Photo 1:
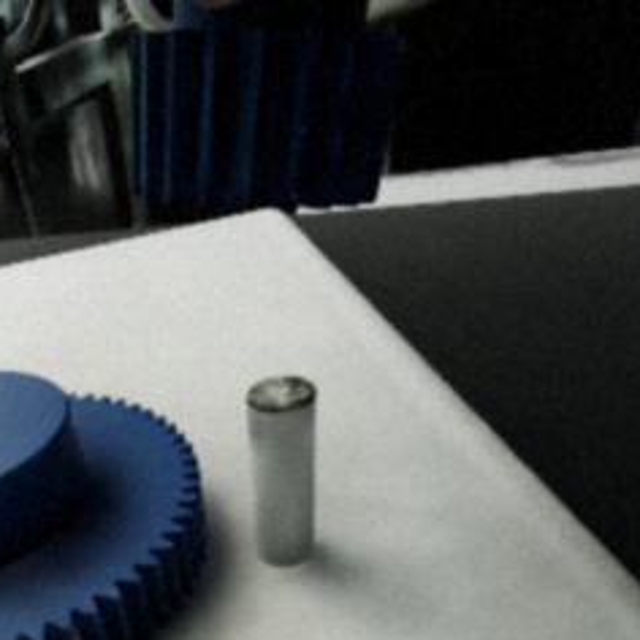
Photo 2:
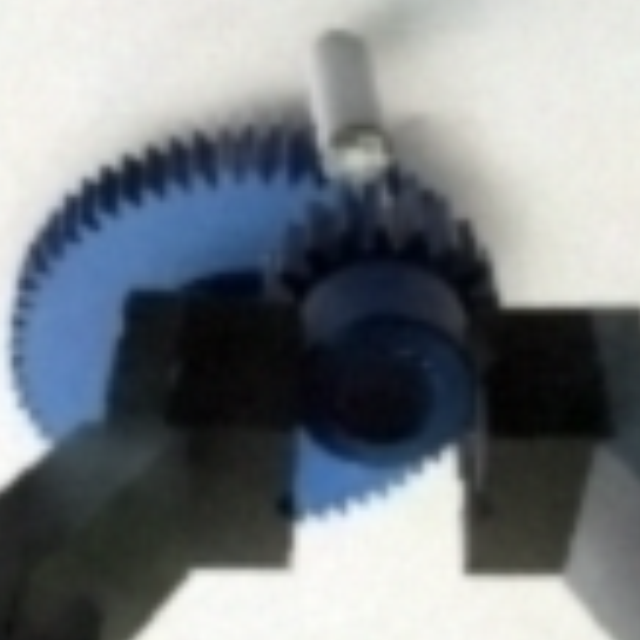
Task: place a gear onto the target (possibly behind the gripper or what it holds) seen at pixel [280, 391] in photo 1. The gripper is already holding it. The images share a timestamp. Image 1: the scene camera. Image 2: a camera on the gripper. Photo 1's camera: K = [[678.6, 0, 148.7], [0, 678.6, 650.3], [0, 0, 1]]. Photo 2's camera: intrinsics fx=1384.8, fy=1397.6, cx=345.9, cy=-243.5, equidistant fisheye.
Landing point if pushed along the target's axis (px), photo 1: (262, 394)
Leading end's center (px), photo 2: (377, 283)

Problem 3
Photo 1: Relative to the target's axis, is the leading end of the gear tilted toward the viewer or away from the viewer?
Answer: Toward

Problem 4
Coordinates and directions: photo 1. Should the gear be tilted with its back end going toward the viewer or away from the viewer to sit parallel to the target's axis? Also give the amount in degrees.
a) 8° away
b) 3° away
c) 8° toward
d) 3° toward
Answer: c
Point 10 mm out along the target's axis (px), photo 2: (369, 211)
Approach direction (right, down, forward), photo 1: [0.16, 0.68, 0.71]
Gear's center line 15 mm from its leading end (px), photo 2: (383, 362)

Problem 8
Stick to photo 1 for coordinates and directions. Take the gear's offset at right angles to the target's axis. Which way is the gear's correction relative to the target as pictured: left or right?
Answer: Right

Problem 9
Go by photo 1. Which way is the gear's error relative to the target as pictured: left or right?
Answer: Left
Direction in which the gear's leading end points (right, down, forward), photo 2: [-0.01, -0.10, 1.00]
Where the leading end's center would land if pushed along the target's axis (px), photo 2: (356, 173)
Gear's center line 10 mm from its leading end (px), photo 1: (266, 45)
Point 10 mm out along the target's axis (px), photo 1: (278, 294)
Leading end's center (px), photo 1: (252, 194)
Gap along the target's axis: 18.9 mm
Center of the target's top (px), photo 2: (358, 157)

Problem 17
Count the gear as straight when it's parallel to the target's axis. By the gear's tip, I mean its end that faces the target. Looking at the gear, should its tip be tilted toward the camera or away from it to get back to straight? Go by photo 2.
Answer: toward

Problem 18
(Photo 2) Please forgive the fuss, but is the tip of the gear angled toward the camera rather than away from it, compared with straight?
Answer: No
